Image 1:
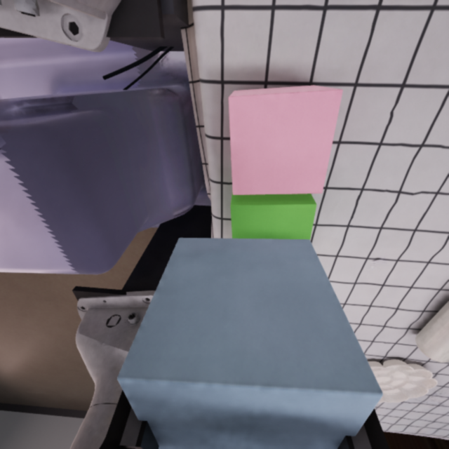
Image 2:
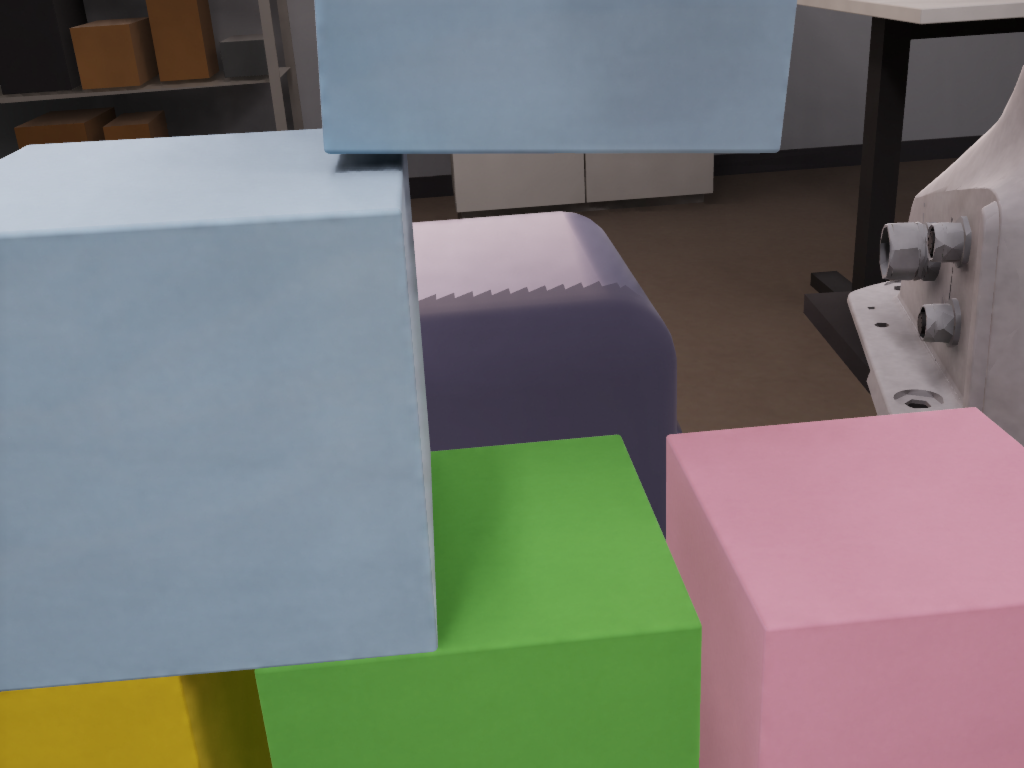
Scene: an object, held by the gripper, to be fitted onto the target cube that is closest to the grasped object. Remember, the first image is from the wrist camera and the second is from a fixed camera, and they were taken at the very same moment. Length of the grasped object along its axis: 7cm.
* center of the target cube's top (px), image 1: (271, 225)
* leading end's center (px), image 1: (242, 285)
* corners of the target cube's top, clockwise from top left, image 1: (229, 205), (317, 203), (309, 244), (232, 244)
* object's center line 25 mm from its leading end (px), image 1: (242, 321)
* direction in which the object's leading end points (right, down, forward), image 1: [0.07, -0.50, 0.86]
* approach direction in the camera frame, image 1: [0.09, -0.55, 0.83]
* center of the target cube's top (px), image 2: (547, 523)
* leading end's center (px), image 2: (536, 114)
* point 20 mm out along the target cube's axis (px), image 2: (542, 426)
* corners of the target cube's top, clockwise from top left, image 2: (432, 448), (622, 431), (706, 625), (440, 652)
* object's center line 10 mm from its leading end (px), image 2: (537, 57)
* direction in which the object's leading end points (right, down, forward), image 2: [-0.01, 0.91, 0.41]
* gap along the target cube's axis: 71 mm
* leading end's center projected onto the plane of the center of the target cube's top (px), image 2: (552, 462)
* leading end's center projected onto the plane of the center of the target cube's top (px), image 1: (243, 221)

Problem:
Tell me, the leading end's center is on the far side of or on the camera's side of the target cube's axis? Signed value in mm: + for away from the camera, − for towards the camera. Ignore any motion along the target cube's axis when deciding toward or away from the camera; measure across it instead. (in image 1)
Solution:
-6

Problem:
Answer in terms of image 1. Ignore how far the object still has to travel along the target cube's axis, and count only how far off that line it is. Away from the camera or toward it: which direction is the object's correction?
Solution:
Away from the camera.

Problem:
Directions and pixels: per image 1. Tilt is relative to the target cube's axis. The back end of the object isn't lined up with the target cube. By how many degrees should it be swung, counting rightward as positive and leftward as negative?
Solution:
-2°

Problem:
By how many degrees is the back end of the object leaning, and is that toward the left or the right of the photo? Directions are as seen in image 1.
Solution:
2°, toward the right.

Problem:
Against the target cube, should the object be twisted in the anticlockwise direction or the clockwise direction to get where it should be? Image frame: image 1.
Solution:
anticlockwise

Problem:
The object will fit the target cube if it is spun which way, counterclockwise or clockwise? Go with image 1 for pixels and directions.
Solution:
counterclockwise

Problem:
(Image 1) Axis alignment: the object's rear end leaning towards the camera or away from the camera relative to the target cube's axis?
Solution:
towards

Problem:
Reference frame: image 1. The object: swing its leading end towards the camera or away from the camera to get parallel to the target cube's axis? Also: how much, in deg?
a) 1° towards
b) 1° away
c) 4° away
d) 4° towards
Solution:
d
